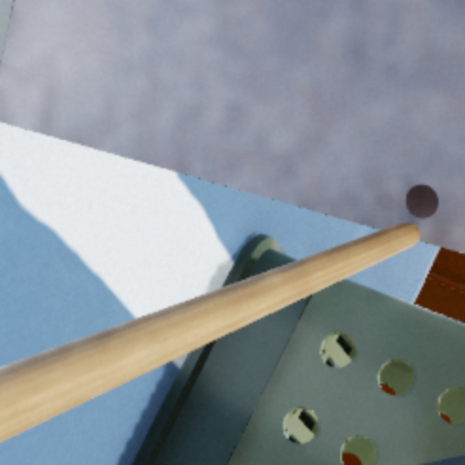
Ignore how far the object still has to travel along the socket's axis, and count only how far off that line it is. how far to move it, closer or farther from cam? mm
closer, 1.8 mm

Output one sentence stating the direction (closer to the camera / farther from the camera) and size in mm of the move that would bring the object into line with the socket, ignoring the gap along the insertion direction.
Move it 1.8 mm closer to the camera.

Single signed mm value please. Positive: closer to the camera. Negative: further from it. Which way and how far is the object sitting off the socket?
-1.8

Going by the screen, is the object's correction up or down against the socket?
The correction is up on the screen.

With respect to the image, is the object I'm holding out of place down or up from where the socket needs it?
down

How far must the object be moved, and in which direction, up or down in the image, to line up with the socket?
4.4 mm up

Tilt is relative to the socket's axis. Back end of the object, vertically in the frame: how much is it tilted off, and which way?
4.8°, down

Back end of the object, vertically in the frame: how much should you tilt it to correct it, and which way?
4.8°, up
